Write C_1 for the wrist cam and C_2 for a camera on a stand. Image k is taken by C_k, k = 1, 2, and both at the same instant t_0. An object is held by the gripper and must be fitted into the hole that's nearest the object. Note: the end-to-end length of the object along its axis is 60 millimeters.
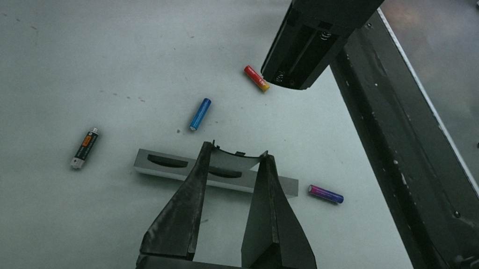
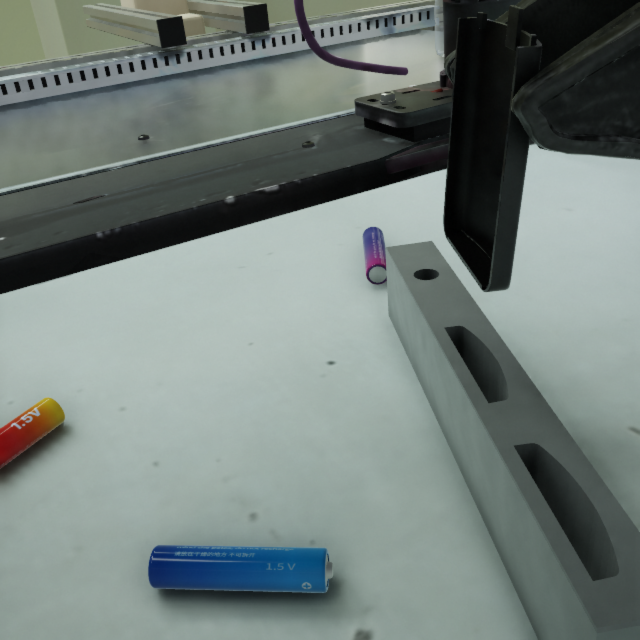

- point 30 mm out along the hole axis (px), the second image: (482, 261)

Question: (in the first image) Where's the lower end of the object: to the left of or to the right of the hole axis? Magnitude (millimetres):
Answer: right, 0.6 mm
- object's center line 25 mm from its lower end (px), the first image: (233, 159)

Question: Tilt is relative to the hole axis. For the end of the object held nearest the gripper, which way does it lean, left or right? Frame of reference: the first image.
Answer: left

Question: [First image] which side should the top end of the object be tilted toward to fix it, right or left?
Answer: right

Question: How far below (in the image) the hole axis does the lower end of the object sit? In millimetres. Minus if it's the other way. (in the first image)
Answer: -0.8

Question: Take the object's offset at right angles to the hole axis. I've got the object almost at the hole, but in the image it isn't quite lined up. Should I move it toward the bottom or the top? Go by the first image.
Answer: bottom
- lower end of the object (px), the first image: (229, 165)
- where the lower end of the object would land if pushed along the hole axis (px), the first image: (223, 172)
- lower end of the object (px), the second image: (478, 262)
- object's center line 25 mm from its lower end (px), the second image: (488, 168)

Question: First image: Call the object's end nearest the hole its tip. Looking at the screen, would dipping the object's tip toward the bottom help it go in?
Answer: Yes

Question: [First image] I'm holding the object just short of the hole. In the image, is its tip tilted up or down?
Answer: Up
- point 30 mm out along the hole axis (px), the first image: (228, 166)
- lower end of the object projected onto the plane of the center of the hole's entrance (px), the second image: (476, 359)
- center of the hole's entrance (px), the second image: (479, 359)
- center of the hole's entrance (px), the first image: (223, 172)

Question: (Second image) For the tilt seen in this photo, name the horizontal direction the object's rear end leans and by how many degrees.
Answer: Right, 4°

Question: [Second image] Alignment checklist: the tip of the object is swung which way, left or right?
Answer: left
